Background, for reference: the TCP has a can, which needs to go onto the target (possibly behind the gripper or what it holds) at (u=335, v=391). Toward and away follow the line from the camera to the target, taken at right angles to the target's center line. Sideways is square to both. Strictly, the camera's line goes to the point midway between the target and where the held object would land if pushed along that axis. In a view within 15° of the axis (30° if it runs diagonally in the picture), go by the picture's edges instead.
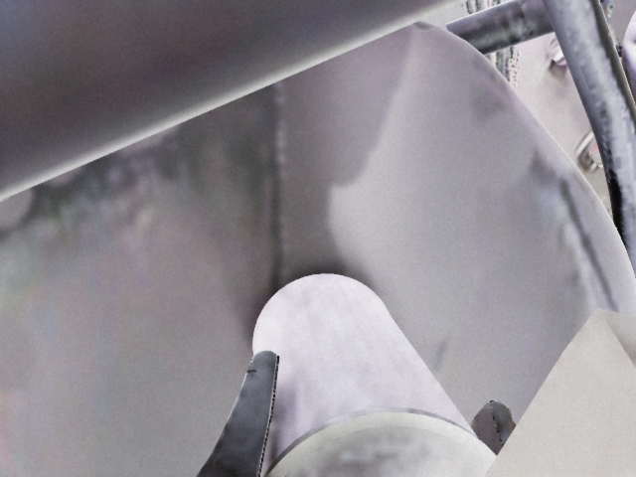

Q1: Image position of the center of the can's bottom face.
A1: (324, 342)
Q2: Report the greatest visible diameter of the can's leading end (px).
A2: 141 px
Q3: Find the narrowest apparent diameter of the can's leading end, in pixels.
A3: 134 px
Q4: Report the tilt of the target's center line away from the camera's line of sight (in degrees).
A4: 23 degrees
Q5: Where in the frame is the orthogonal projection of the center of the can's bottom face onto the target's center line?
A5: (337, 395)
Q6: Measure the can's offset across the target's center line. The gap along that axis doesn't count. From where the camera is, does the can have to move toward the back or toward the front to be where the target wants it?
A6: back
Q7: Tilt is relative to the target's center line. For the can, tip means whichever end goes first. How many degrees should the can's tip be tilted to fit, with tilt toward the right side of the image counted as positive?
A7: -4°
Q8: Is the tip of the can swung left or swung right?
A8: It's swung right.
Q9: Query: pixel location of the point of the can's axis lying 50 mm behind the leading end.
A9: (340, 396)
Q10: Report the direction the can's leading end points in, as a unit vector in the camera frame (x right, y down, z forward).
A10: [-0.09, -0.16, 0.98]
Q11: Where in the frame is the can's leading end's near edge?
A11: (292, 280)
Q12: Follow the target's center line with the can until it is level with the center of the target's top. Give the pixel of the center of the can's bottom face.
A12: (322, 338)
